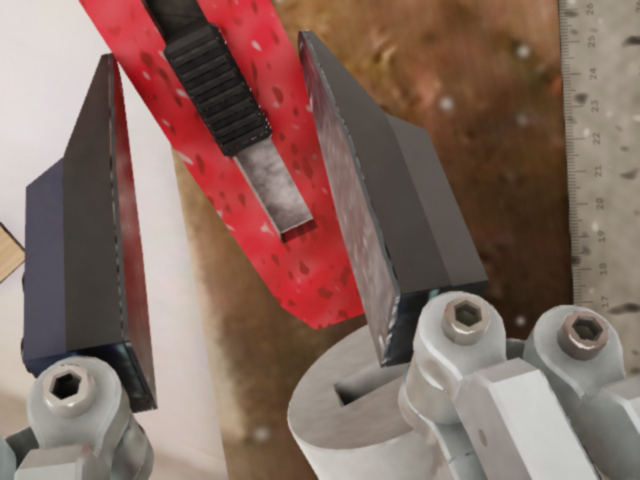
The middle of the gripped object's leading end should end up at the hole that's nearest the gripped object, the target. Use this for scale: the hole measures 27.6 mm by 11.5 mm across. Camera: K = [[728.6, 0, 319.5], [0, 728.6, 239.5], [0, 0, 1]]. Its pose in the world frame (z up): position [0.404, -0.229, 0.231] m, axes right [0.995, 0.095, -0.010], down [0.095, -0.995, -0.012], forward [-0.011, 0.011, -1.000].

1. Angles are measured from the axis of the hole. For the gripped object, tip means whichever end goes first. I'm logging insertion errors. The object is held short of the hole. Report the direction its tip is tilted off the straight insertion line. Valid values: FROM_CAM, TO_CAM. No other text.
FROM_CAM
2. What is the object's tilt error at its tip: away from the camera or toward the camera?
The tip is off by 18.4° away from the camera.
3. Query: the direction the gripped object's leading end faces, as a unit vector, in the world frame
[0.44, -0.66, -0.61]
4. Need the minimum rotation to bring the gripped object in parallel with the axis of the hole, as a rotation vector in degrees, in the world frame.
[-16, -10, -1]
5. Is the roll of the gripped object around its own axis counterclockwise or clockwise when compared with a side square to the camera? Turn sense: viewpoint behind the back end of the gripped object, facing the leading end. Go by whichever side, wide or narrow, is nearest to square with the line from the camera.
Clockwise
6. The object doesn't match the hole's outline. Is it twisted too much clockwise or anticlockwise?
clockwise
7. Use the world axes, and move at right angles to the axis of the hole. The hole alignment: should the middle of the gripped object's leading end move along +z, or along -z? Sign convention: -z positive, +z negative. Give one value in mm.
+0.3
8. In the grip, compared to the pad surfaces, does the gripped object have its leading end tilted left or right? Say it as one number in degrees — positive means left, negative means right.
-19.9
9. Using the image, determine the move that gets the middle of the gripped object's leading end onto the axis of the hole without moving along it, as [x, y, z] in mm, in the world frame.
[-0.4, -0.1, -0.3]
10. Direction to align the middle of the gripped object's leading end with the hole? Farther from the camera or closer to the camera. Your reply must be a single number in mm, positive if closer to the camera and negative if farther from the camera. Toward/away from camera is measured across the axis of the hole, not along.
-0.4
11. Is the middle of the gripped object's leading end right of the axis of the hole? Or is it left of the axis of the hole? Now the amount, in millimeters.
0.4 mm right
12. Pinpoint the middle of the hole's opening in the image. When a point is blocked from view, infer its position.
(387, 369)
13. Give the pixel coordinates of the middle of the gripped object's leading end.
(354, 302)
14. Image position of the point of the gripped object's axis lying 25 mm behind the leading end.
(313, 226)
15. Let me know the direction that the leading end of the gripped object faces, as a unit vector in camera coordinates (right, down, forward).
[0.38, 0.70, 0.60]
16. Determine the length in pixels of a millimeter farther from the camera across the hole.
2.1
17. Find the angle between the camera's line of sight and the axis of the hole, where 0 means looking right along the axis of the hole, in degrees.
60.0
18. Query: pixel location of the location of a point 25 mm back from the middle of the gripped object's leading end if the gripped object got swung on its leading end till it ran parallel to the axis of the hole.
(306, 212)
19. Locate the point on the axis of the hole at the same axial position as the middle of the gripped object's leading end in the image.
(352, 303)
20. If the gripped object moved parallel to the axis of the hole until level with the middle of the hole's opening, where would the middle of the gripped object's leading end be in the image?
(388, 369)
